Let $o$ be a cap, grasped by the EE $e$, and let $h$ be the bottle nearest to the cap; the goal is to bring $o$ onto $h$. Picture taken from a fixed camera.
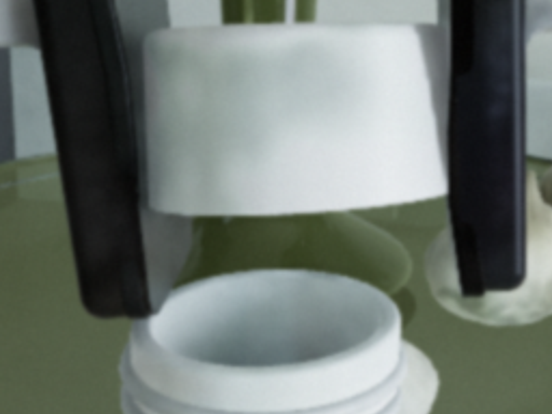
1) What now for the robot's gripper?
Tilt the cap's back end 3° to the right and 12° toward the viewer, pivoting on its leading end. Shift the cap 4 mm to the left and 2 mm toward the viewer. Then slide it straight on.
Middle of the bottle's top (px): [270, 314]
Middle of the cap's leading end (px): [311, 194]
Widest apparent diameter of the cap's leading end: 312 px
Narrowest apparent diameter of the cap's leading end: 32 px
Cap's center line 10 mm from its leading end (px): [306, 97]
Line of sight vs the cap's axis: 84°
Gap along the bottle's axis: 12 mm
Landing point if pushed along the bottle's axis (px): [310, 305]
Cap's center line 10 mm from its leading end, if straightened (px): [312, 99]
